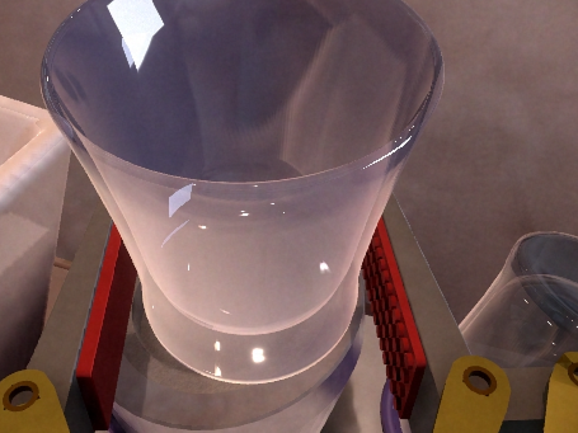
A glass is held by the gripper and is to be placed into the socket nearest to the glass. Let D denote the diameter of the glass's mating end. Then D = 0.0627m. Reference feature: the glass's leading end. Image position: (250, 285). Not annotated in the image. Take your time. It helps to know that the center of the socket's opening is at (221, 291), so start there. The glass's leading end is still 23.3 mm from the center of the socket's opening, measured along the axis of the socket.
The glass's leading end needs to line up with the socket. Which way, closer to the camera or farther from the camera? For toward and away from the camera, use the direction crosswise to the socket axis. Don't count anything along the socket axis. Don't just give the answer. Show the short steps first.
Leading end at (250, 285), socket at (221, 291)
Gap along the axis ≈ 23.3 mm
Pushed straight in, it lands at (261, 330)
Its miss has a component of 47.9 px closer to the camera
Scale that way ≈ 2.37 px/mm
Offset = 47.9 / 2.37 = 20.2 mm
=> Farther

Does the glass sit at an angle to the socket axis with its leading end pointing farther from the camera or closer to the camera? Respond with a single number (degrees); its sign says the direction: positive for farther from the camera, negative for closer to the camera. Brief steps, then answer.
If it were straight, the glass would be seen about 40° from end-on
It's seen about 33° from end-on
Its back end leans 40 - 33 = 7° closer to the camera, so its leading end points farther from the camera
=> 7

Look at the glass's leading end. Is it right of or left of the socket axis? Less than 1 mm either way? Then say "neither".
Right

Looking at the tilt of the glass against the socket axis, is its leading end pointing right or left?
Left
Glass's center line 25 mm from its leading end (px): (249, 233)
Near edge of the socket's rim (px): (240, 369)
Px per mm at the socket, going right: 2.9
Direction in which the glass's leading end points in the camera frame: [-0.02, 0.67, 0.74]
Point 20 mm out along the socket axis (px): (210, 253)
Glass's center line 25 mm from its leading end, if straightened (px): (236, 226)
